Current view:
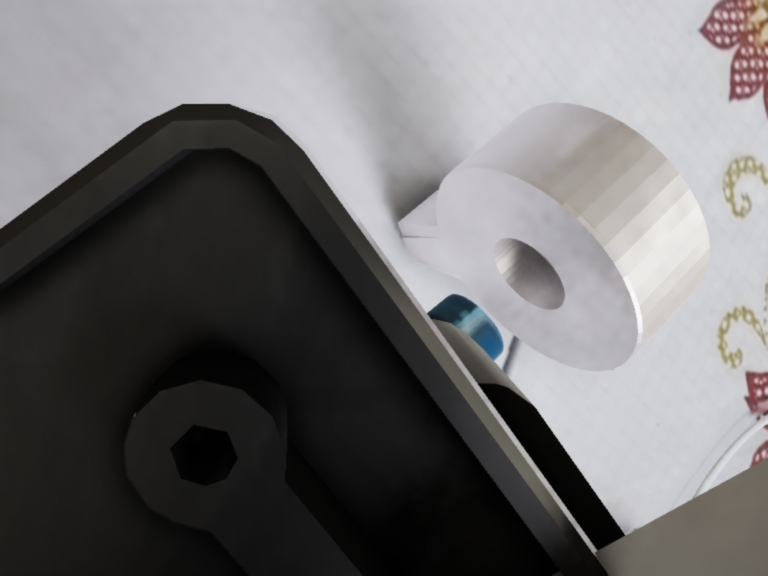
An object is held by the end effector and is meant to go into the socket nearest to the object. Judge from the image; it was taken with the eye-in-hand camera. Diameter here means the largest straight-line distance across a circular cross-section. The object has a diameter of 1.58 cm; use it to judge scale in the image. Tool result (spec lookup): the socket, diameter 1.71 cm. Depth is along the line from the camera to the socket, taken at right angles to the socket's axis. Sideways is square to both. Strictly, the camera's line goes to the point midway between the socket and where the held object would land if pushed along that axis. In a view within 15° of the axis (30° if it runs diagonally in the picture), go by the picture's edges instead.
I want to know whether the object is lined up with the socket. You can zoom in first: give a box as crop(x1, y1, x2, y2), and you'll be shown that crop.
crop(410, 180, 590, 360)
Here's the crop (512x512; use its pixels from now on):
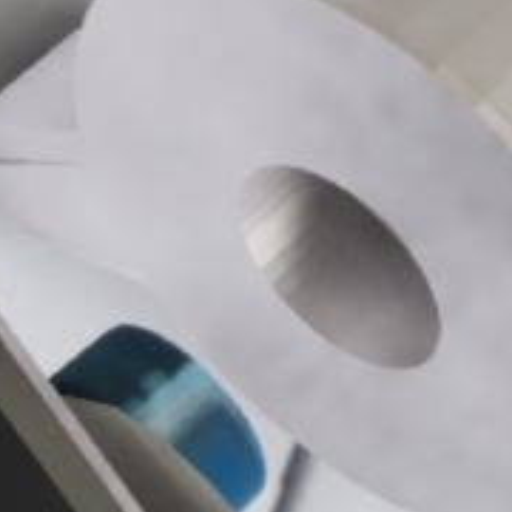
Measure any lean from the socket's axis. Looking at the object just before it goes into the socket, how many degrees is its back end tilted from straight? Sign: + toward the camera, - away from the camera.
-2°
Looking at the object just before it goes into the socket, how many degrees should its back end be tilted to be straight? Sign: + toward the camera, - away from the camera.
+2°
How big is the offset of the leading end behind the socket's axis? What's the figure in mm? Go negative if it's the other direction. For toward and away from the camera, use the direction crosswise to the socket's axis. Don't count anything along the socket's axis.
+3.3
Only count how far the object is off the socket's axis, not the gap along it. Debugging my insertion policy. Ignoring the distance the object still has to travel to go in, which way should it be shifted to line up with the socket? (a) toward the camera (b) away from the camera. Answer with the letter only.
a
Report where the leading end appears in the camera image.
[185, 410]
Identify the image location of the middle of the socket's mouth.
[336, 268]
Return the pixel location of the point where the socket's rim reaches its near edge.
[385, 222]
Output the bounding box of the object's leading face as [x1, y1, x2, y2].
[104, 321, 270, 496]
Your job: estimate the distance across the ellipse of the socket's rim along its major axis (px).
257 px
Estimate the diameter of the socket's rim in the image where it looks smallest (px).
127 px
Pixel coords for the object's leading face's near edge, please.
[217, 379]
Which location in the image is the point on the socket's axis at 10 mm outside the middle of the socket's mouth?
[238, 361]
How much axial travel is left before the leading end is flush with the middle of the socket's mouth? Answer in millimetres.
13.7 mm
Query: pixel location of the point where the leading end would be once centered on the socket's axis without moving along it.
[201, 396]
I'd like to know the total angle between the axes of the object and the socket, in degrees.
2°
